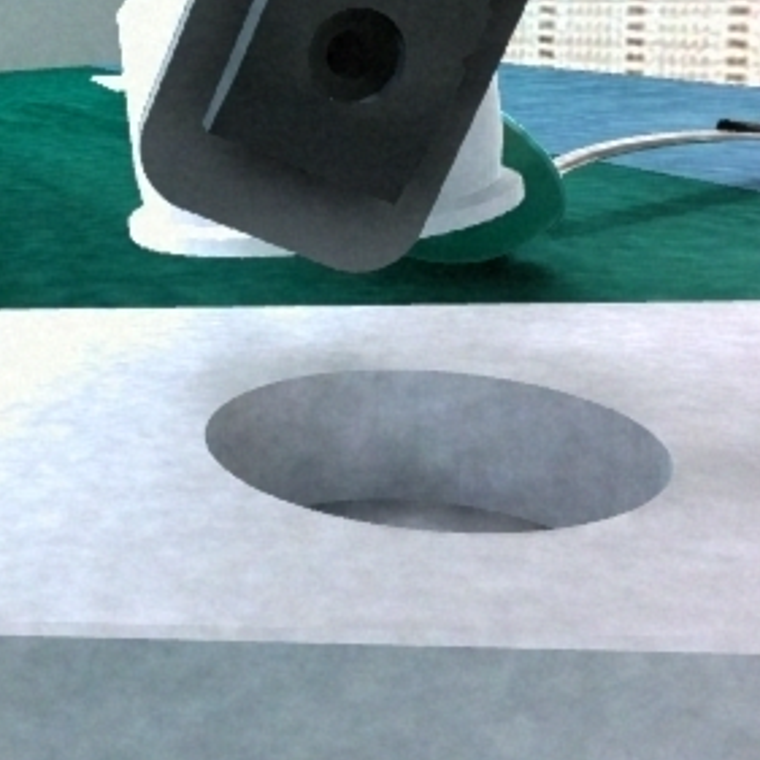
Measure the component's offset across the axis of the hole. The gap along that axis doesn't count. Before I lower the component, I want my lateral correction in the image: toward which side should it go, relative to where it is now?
The right.
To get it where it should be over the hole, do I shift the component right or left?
right
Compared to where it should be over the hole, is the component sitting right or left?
left
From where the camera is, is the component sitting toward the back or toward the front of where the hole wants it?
back
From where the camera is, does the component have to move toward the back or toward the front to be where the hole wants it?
front
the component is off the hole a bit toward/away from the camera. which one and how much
away, 13 mm
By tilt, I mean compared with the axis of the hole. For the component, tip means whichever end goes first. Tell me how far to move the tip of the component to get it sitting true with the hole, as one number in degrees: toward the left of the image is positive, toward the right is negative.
6°
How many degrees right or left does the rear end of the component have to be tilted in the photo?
6° right.
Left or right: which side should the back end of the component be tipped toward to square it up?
Right
